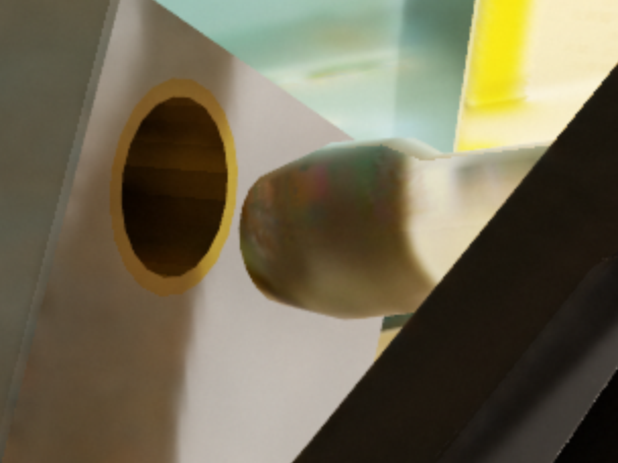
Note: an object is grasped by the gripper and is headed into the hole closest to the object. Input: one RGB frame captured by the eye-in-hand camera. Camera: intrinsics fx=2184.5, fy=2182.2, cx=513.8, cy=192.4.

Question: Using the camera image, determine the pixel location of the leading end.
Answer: (284, 237)
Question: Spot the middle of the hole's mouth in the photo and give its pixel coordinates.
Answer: (176, 187)
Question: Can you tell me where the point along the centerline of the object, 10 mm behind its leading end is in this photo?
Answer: (404, 225)
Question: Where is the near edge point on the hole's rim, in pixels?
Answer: (121, 181)
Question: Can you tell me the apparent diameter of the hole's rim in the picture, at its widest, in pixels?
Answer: 182
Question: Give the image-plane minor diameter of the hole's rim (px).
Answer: 105
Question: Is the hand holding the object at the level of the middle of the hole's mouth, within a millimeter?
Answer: no
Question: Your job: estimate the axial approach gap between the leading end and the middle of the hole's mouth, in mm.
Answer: 9
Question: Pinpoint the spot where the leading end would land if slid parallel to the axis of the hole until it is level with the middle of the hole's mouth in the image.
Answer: (172, 227)
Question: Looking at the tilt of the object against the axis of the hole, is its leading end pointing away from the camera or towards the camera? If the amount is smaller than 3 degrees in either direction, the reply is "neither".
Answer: away
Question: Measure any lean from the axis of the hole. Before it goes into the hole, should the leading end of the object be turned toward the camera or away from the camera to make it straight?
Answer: toward
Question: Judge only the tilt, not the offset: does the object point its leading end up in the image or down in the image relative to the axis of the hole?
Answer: down
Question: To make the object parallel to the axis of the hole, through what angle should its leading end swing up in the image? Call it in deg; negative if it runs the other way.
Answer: 8.7
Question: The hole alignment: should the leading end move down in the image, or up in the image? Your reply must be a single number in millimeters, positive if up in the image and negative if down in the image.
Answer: 3
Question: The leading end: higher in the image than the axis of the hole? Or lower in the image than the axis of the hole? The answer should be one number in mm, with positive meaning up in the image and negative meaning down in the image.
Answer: -3
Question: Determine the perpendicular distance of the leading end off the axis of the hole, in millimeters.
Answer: 3
